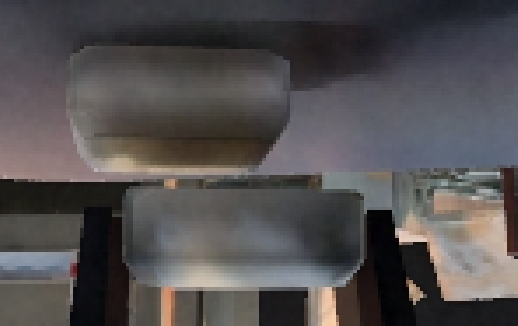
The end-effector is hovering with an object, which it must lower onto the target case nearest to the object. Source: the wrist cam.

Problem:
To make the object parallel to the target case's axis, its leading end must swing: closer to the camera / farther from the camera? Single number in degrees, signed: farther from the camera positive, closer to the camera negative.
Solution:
+9.2
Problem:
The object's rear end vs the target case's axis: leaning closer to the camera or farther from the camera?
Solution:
farther
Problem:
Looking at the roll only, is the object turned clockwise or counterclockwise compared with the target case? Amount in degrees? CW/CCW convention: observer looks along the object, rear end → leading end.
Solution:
1.4 degrees counterclockwise
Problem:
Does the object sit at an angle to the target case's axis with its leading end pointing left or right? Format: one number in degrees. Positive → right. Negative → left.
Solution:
+0.8
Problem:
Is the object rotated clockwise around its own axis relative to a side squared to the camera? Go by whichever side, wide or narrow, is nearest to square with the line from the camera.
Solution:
yes
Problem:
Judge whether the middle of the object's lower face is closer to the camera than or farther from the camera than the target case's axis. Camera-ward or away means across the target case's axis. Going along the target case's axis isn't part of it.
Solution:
closer
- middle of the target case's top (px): (176, 158)
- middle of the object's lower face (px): (238, 190)
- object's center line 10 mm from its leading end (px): (237, 257)
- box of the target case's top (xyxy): [77, 134, 282, 177]
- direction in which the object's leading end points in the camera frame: [0.01, -1.00, 0.09]
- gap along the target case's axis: 6.8 mm
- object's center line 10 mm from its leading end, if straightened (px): (238, 256)
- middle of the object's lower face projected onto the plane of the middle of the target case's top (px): (238, 146)
